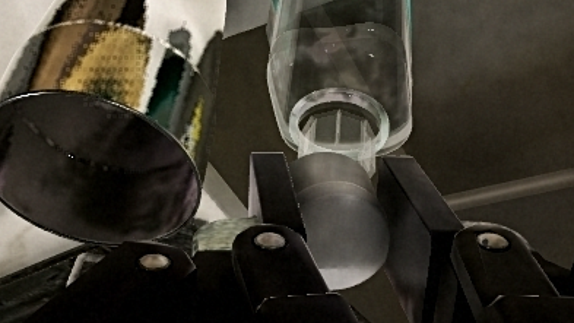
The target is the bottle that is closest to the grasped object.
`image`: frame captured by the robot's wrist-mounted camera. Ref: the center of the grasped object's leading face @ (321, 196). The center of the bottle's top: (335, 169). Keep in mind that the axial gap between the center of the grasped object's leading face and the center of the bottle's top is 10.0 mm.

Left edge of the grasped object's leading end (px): (269, 197)
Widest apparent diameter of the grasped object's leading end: 104 px
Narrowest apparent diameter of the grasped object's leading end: 88 px
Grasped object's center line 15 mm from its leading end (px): (332, 234)
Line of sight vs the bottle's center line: 49°
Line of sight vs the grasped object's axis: 33°
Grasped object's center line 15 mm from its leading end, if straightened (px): (316, 252)
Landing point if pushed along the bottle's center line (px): (323, 163)
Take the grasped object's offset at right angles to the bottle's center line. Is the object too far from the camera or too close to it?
Too close to the camera, by 1.7 mm.
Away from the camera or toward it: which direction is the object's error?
Toward the camera.
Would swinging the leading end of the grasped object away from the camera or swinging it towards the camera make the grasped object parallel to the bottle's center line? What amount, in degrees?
Towards, 20°
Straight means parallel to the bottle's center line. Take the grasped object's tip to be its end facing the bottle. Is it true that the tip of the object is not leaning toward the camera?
Yes
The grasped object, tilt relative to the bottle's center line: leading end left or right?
Left
